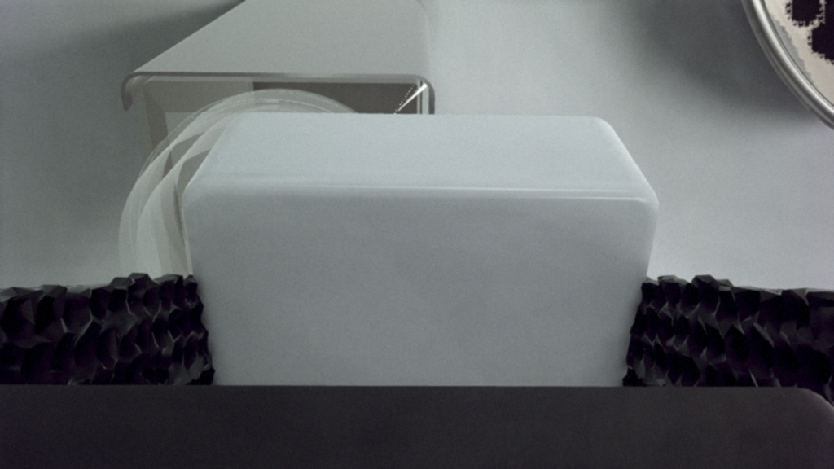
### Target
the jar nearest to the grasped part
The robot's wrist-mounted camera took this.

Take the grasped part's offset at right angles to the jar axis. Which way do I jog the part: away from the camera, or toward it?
away
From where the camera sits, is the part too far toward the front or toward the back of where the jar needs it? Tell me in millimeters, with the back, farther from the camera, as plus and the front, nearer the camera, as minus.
-6 mm
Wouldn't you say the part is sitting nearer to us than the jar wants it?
Yes
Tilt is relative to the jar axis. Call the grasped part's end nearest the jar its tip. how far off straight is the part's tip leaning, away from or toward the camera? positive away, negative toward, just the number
-4°
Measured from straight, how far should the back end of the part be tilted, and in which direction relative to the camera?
4°, toward the camera
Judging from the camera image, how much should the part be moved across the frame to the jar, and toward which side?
26 mm toward the left
